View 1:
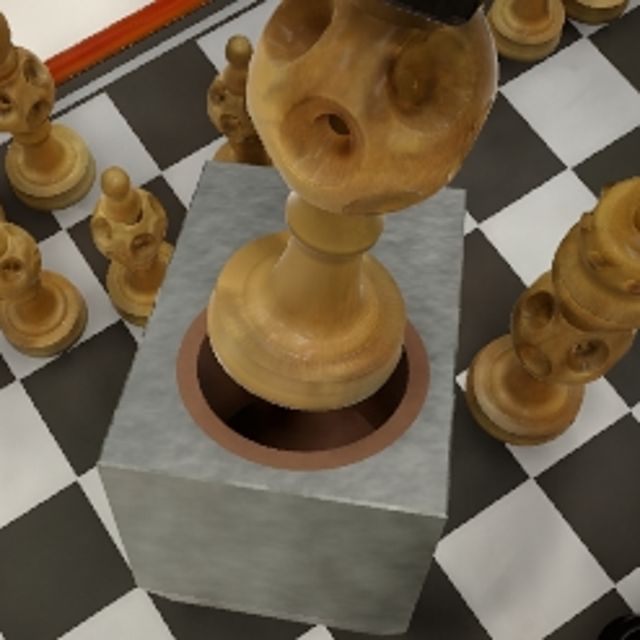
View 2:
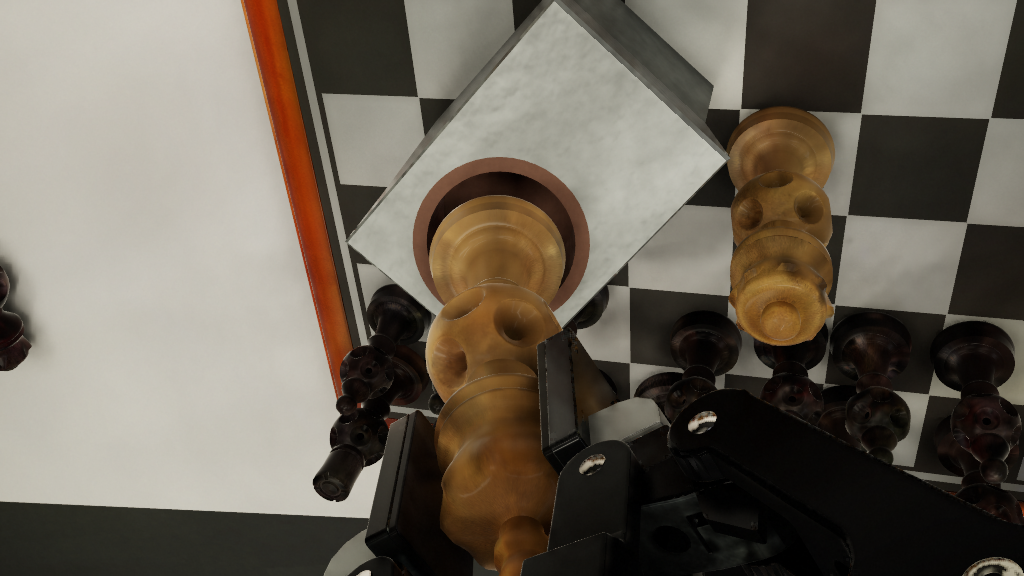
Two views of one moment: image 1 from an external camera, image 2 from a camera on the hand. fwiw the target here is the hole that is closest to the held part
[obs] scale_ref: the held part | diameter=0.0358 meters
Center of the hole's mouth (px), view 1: x=302, y=363
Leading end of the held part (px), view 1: x=304, y=331
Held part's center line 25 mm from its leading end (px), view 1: x=330, y=235
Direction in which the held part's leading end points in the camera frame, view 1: [-0.14, 0.52, 0.84]
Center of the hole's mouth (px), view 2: x=500, y=244
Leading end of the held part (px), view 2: x=497, y=255
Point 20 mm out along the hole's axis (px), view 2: x=494, y=267
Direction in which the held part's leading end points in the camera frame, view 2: [-0.01, -0.45, 0.89]
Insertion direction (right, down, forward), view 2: [0.06, -0.33, 0.94]
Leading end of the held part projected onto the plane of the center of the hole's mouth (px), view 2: x=500, y=245
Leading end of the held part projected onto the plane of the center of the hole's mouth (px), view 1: x=302, y=364
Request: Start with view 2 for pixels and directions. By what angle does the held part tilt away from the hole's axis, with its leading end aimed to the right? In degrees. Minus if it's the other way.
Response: -6
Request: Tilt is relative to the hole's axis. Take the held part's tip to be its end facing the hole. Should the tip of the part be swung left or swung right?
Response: It should be swung right.
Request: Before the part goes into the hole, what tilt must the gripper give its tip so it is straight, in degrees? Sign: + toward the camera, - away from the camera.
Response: -6°
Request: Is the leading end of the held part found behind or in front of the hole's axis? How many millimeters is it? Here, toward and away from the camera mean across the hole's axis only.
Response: 0 mm
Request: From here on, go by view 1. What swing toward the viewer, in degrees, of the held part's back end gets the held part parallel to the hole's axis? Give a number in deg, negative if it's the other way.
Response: -4
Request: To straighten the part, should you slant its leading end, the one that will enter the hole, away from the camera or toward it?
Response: toward
